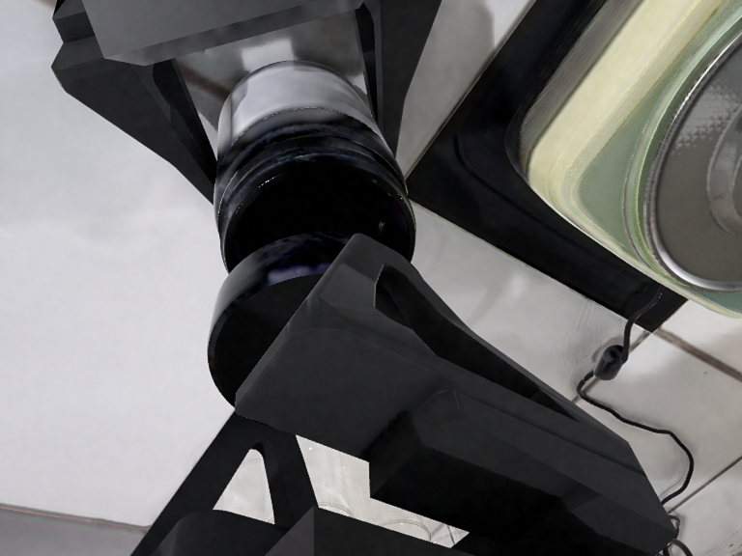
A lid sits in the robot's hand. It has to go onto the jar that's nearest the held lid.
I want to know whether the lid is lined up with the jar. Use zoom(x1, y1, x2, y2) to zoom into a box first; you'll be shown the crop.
zoom(130, 30, 570, 470)
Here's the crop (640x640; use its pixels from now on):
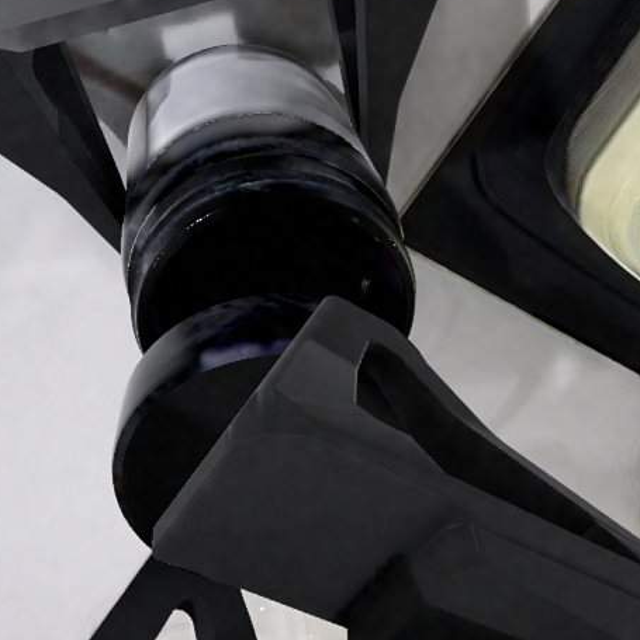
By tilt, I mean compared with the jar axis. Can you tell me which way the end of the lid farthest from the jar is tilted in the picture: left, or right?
Left
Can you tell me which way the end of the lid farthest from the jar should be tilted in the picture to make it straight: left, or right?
Right
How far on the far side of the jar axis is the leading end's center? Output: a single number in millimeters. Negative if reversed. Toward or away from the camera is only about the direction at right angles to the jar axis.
17.1
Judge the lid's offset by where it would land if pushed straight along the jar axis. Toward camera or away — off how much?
17.1 mm away from the camera.
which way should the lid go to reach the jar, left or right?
right
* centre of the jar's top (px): (280, 322)
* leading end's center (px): (283, 426)
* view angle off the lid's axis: 40°
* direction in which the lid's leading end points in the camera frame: [-0.09, -0.58, 0.81]
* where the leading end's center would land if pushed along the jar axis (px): (275, 390)
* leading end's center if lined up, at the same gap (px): (288, 356)
